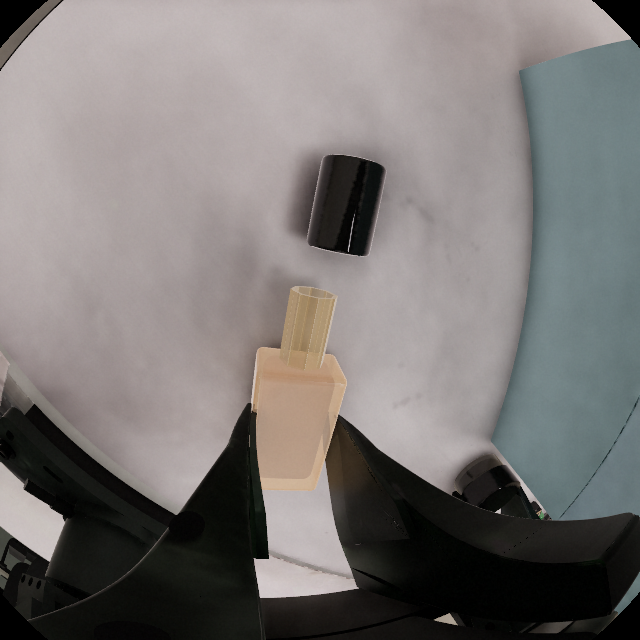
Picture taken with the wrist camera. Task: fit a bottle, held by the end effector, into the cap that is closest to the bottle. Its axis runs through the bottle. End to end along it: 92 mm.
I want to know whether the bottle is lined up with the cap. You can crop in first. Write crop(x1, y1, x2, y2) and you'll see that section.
crop(200, 200, 460, 460)
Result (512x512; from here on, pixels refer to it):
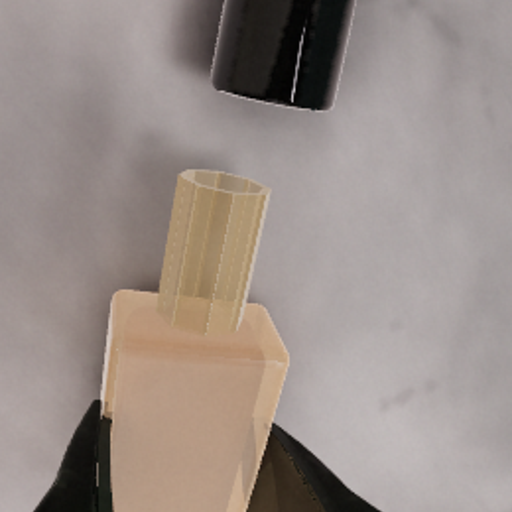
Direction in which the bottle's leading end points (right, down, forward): [0.19, -0.93, -0.30]
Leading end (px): (225, 181)
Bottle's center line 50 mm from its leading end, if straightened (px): (184, 408)
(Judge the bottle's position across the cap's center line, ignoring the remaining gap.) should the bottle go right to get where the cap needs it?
yes
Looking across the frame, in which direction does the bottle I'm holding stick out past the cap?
To the left.
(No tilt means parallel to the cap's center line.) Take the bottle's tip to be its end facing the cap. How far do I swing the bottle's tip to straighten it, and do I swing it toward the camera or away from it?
3°, toward the camera
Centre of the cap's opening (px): (271, 98)
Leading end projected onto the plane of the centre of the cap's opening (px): (242, 92)
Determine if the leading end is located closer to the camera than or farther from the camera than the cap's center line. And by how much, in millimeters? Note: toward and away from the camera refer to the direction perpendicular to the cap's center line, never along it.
Hard to tell from this view: somewhere between 13 mm closer and 1 mm farther. I'd look again from closer, or from another side.
